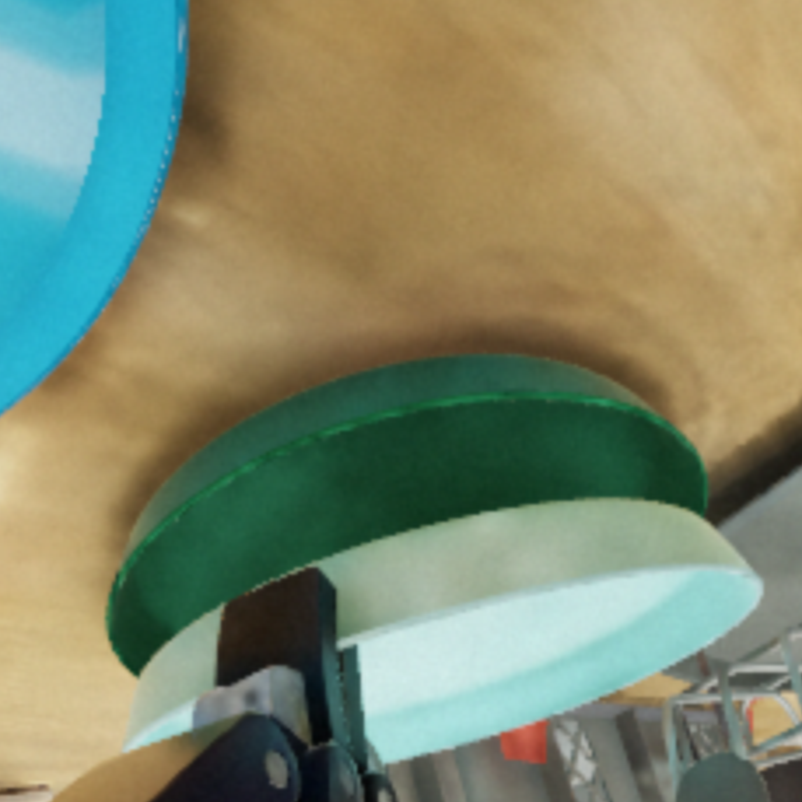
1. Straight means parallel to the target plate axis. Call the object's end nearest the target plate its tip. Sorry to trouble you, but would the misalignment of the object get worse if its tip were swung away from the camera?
No
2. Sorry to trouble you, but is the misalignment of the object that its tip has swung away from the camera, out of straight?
No
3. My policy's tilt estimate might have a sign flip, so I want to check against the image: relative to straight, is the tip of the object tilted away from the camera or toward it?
The tip is tilted toward the camera.
